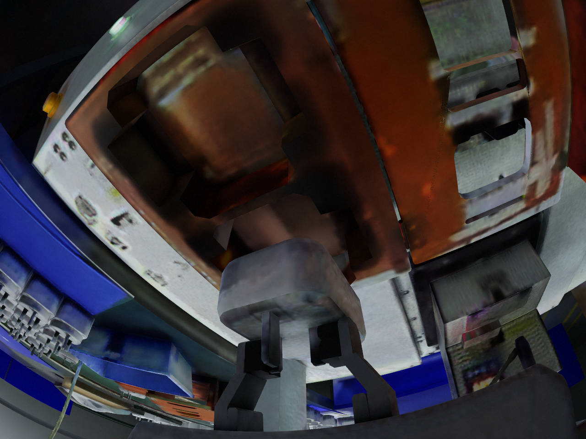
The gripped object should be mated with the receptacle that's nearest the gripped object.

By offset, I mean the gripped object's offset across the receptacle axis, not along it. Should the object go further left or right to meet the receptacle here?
left
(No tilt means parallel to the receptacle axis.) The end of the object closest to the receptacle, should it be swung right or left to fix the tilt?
It should be swung right.
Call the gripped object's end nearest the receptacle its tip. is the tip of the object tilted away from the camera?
no
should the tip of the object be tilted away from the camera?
yes
